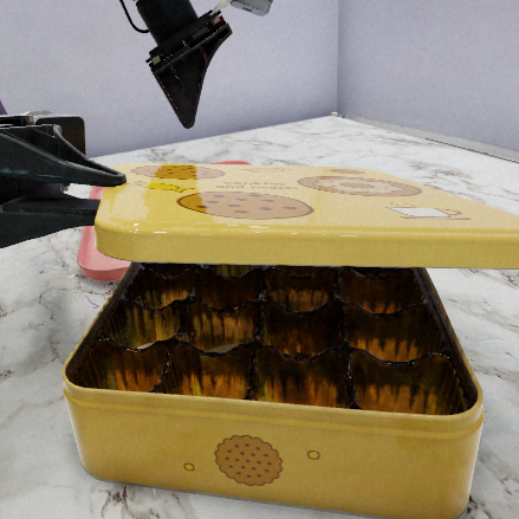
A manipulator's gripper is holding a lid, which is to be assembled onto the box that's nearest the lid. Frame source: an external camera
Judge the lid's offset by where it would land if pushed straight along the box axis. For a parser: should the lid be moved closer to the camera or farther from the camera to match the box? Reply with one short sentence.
It should be moved closer to the camera.
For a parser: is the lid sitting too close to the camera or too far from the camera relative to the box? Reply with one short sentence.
It is too far from the camera.
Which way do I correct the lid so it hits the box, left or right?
left
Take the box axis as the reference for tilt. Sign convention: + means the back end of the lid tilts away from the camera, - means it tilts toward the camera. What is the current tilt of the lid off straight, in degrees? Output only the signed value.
+8
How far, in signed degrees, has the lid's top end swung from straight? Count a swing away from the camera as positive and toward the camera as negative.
+8°
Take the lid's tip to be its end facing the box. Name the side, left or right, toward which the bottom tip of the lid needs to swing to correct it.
right
